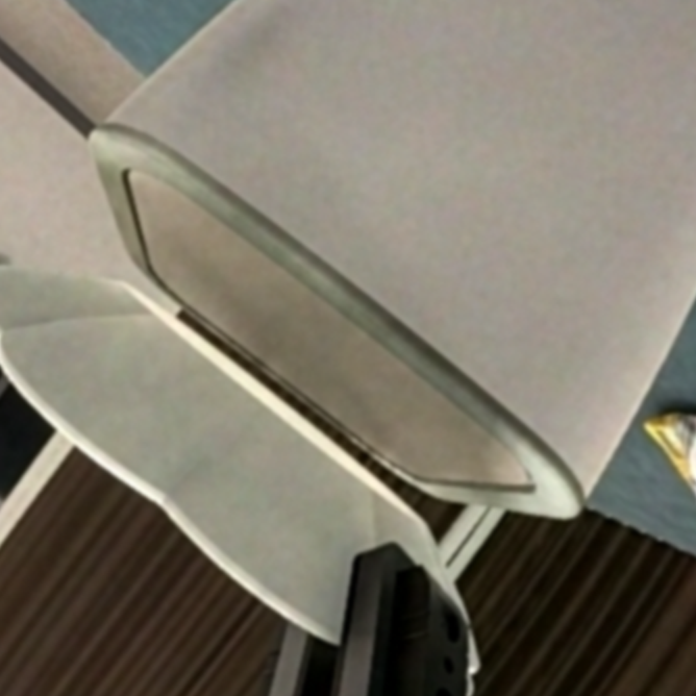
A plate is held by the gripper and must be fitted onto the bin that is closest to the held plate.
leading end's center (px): [274, 401]
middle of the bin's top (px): [304, 358]
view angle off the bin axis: 79°
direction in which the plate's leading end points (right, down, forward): [0.63, -0.78, -0.06]
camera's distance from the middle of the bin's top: 20.1 cm
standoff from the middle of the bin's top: 15.0 mm
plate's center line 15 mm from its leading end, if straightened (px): [239, 446]
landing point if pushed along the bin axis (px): [308, 356]

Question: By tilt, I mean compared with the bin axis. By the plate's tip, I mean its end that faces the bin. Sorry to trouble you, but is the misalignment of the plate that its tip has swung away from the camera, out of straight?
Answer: No

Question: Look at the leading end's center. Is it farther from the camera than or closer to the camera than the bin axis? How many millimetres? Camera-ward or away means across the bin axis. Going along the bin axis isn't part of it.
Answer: Can't tell exactly from this view: probably between 16.0 mm closer and 4.0 mm closer. I'd look again from closer, or from another side.
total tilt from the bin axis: 9°
